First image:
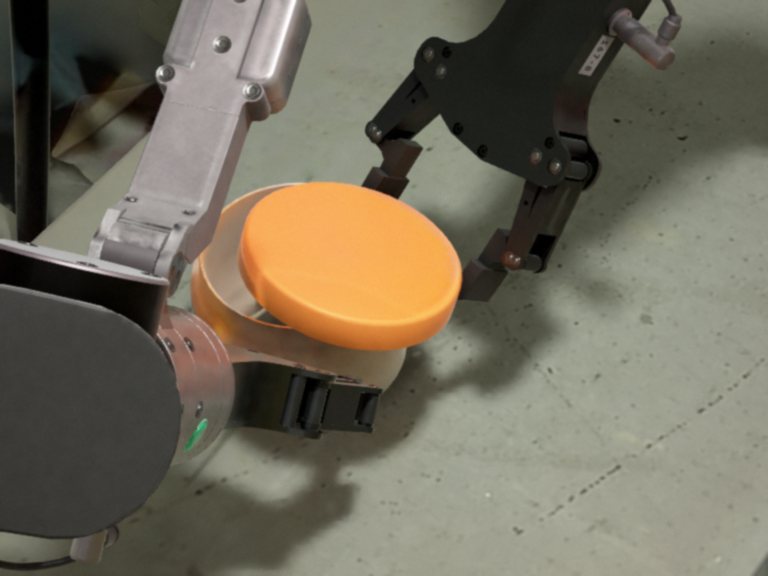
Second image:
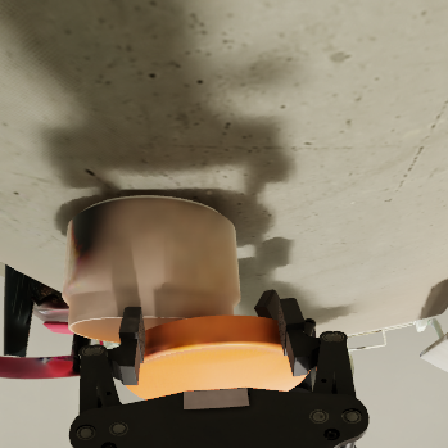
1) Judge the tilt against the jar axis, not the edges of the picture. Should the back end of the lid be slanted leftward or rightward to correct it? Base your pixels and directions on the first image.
It should be slanted leftward.
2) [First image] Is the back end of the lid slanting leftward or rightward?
It slants rightward.
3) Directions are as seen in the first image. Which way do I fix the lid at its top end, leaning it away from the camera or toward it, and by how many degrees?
Toward the camera, 9°
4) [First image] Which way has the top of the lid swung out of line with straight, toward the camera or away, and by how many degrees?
Away from the camera, 9°
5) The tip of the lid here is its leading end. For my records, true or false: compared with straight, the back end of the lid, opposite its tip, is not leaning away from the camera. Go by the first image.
False
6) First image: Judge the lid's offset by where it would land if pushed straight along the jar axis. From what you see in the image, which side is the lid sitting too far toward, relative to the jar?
The right
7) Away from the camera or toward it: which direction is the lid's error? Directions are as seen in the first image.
Toward the camera.
